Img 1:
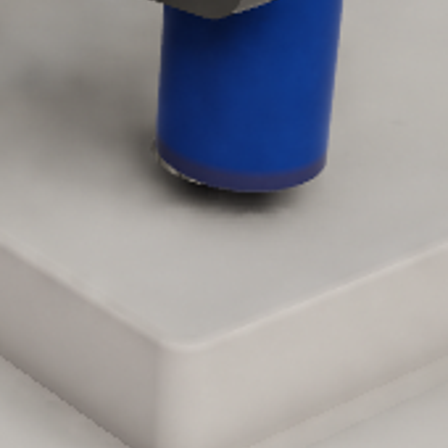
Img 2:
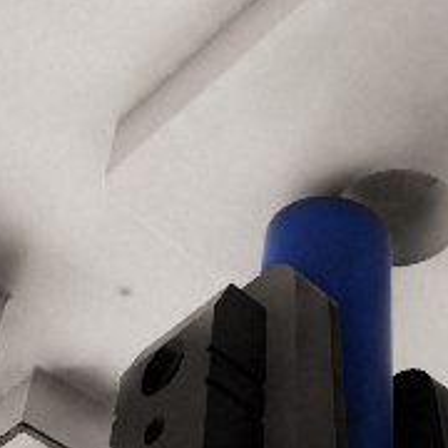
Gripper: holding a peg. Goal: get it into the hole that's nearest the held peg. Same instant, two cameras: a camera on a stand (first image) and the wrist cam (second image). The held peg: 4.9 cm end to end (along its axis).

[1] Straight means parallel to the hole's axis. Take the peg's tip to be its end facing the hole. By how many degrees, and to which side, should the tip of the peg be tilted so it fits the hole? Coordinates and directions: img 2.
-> 4° to the left

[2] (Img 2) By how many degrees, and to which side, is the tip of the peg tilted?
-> 4° to the right

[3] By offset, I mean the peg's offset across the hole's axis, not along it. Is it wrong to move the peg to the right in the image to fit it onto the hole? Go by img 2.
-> No

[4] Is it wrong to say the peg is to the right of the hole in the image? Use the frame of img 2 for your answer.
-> Yes
